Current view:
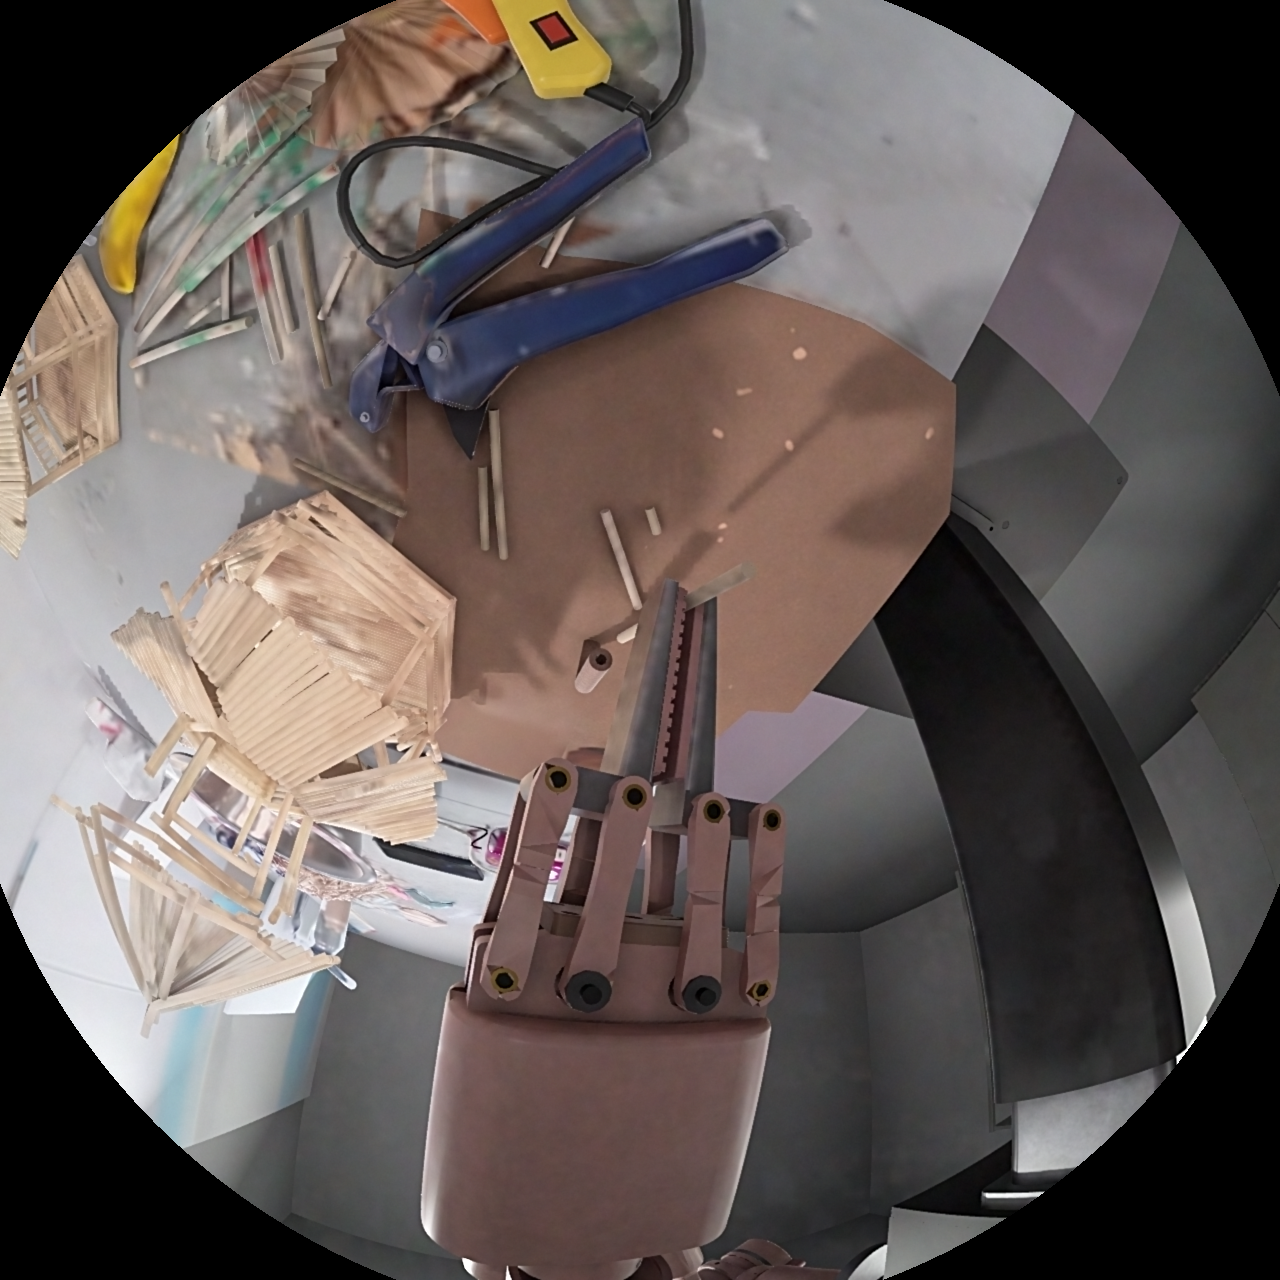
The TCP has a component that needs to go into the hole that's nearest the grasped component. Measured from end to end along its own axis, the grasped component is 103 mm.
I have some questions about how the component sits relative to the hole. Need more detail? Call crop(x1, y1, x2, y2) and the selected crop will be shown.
crop(570, 600, 670, 700)
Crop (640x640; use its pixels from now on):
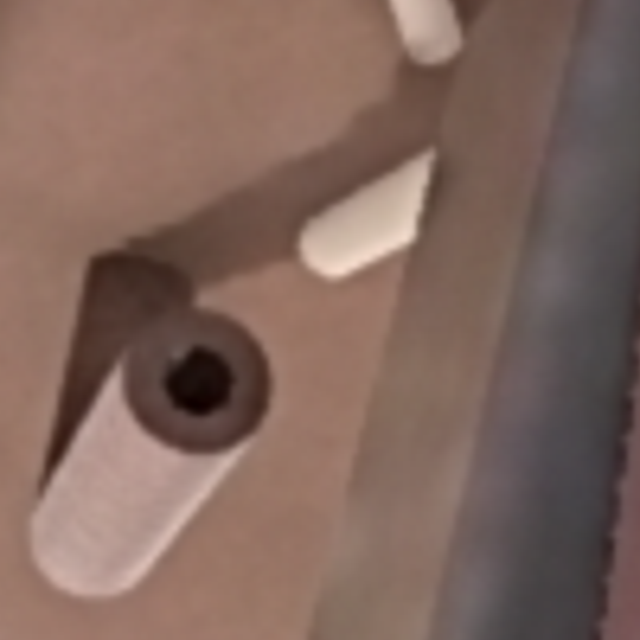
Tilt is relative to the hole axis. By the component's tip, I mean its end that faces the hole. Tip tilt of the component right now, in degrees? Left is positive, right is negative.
+5°
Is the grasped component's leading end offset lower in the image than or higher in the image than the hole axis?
higher
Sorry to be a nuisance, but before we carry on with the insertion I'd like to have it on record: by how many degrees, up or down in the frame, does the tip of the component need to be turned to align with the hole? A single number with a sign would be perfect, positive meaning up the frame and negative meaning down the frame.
-8°
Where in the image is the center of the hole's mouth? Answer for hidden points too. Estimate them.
(197, 380)
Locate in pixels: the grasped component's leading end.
(331, 244)
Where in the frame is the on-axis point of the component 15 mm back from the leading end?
(400, 207)
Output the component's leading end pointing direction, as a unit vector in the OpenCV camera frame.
[-0.33, 0.16, 0.93]
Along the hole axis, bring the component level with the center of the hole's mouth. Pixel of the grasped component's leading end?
(293, 297)
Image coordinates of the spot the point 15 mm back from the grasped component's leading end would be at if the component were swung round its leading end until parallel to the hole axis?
(382, 175)
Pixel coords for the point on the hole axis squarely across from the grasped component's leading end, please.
(231, 332)
